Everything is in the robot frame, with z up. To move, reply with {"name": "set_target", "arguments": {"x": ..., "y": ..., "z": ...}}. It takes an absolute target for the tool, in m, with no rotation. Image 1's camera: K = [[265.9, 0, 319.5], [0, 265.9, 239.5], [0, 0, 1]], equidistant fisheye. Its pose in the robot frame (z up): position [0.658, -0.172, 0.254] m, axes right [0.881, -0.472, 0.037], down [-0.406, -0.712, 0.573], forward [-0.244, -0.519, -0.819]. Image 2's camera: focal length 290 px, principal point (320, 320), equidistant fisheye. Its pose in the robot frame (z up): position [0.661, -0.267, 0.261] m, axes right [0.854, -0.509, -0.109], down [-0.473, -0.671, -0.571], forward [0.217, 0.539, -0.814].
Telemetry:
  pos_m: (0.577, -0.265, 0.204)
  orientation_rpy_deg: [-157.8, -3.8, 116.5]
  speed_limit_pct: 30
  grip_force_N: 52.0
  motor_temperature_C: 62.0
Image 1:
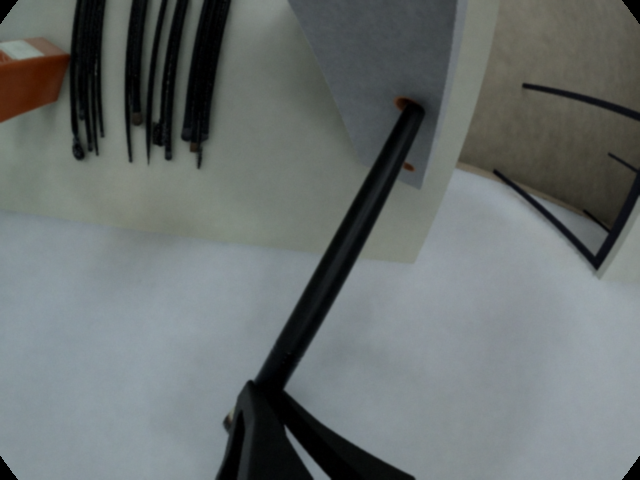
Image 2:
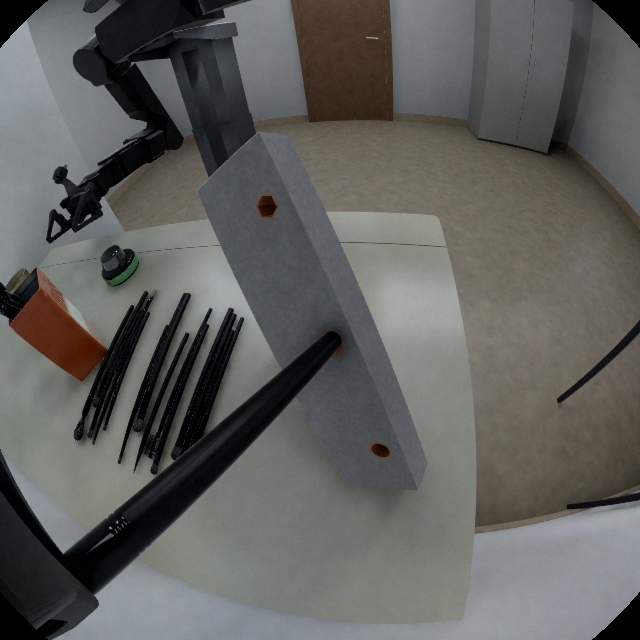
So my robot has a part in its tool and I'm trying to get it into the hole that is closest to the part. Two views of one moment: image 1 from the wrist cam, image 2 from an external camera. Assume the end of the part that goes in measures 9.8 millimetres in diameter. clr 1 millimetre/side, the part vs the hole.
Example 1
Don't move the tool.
{"name": "set_target", "arguments": {"x": 0.577, "y": -0.265, "z": 0.204}}

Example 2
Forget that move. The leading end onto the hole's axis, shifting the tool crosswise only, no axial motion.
{"name": "set_target", "arguments": {"x": 0.574, "y": -0.265, "z": 0.200}}

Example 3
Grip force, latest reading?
52.0 N
